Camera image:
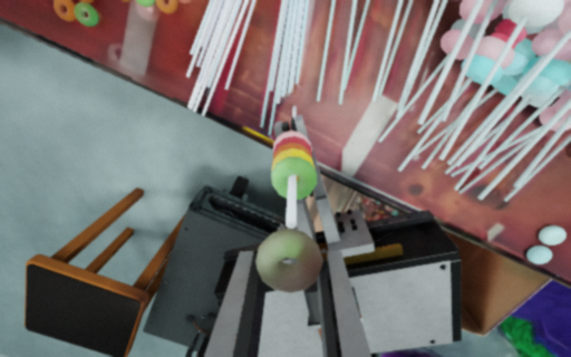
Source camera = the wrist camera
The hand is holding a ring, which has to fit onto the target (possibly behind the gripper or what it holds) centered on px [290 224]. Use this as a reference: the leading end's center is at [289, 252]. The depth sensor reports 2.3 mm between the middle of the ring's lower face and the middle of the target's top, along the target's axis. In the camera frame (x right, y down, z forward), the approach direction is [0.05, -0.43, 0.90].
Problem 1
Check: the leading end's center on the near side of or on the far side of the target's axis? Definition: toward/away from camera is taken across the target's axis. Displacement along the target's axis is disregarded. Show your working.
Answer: Leading end at [289, 252], target at [290, 224]
Gap along the axis ≈ 2.3 mm
Pushed straight on, it lands at [289, 246]
Its miss has a component of 22.0 px to the far side
Scale that way ≈ 2.78 px/mm
Offset = 22.0 / 2.78 = 7.9 mm
Final answer: far side
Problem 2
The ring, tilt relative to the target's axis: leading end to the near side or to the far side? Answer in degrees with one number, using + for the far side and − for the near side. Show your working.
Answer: Leading end at [289, 252]
10 mm back along its center line: [288, 277]
If it were straight, that would be at [288, 279]
The difference has a component of 2.3 px to the near side
At about 2.91 px/mm, that's 2.3 / 2.91 = 0.8 mm
Its tail end leans asin(0.8 / 10) = 5° that way, so its leading end points to the far side
Final answer: 5
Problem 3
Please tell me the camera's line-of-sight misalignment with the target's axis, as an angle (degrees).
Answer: 36 degrees
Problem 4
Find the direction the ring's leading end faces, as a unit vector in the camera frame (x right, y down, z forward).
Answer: [0.05, -0.36, 0.93]
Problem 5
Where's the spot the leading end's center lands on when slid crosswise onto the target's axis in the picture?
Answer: [290, 229]
